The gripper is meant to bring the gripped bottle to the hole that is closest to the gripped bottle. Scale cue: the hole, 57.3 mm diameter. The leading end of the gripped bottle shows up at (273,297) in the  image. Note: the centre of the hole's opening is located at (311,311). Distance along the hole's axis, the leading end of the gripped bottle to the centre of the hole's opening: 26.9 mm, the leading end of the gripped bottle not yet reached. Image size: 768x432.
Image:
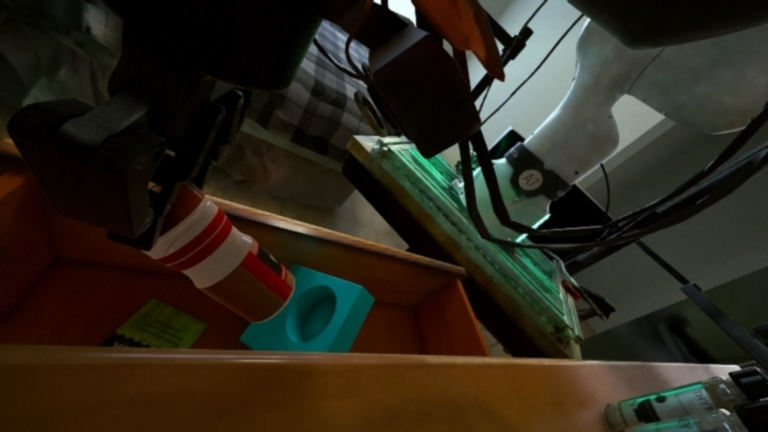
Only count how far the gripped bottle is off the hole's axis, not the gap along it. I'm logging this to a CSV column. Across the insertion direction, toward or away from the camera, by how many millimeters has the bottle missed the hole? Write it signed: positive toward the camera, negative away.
-26.8

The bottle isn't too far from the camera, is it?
Yes, it is.
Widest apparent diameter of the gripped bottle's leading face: 60 px
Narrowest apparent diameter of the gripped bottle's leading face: 30 px
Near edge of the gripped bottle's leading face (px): (286,306)
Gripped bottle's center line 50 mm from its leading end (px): (234,267)
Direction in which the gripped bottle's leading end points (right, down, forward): [0.39, 0.70, 0.60]
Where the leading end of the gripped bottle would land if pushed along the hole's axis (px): (290,309)
